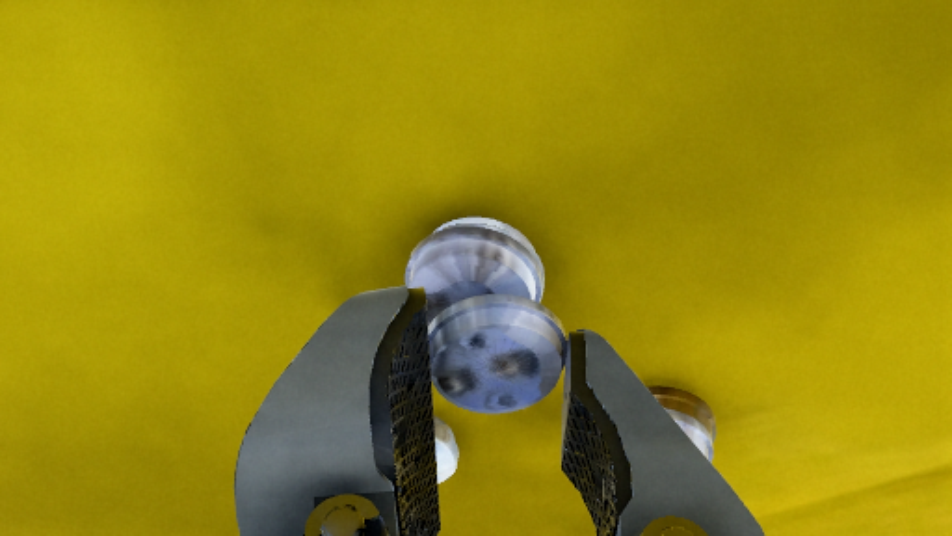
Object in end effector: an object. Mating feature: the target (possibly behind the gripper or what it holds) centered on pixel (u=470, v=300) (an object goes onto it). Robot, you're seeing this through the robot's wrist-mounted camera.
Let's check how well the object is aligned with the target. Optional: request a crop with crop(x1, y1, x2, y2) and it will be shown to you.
crop(370, 160, 650, 440)
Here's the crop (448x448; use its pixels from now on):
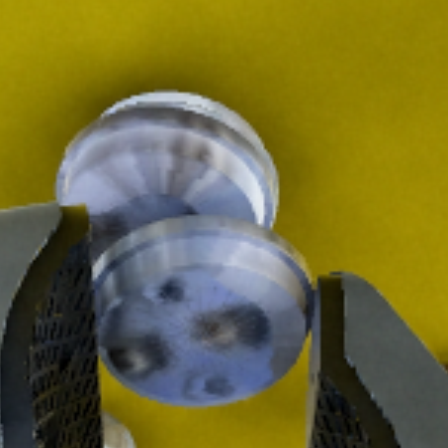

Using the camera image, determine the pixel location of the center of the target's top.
[159, 225]

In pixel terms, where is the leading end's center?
[198, 295]

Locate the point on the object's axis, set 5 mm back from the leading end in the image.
[200, 328]

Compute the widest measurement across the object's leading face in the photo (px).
228

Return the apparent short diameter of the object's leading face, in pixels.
160

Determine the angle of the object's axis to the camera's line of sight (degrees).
46

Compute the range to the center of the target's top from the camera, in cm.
16.3 cm

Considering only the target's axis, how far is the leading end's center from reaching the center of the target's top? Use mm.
7.9 mm

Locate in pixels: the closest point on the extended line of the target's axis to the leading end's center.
[150, 274]

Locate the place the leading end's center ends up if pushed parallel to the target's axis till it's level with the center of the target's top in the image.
[205, 245]

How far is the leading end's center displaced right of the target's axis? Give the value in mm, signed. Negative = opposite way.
5.7

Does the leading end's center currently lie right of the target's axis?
yes

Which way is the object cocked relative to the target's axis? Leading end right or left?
left

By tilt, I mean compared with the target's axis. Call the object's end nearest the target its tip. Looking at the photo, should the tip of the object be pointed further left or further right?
It should be pointed further right.

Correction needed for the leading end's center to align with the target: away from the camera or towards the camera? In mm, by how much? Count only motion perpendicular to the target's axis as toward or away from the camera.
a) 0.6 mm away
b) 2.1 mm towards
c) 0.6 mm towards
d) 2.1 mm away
b

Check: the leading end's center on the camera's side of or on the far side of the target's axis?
far side

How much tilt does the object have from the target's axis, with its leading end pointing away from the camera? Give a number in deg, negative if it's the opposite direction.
3
